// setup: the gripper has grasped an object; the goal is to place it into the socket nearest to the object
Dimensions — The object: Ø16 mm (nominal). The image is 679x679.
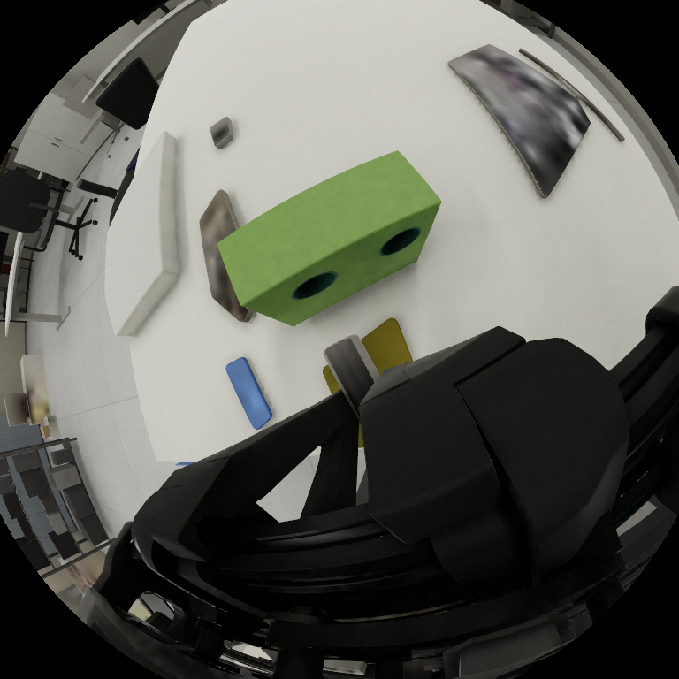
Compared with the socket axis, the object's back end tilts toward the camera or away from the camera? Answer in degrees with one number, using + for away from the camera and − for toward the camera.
1.9
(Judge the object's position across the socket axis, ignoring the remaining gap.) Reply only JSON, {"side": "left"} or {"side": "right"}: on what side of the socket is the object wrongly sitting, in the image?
{"side": "left"}
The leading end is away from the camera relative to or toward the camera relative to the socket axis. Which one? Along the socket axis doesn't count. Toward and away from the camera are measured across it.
Toward
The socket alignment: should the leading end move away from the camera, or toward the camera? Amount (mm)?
Away, 10.6 mm
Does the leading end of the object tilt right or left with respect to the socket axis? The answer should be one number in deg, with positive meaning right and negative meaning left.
-0.8
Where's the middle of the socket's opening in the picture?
(314, 286)
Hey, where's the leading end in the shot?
(338, 342)
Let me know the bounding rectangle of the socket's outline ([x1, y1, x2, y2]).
[294, 273, 335, 298]
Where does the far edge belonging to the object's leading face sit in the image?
(339, 343)
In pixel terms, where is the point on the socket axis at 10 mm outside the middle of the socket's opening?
(324, 304)
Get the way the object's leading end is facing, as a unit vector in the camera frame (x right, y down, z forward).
[-0.47, -0.88, 0.09]
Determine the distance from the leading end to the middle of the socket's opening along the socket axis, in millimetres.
29.3 mm
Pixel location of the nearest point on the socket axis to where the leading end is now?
(344, 342)
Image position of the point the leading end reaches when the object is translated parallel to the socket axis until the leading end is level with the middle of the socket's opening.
(307, 280)
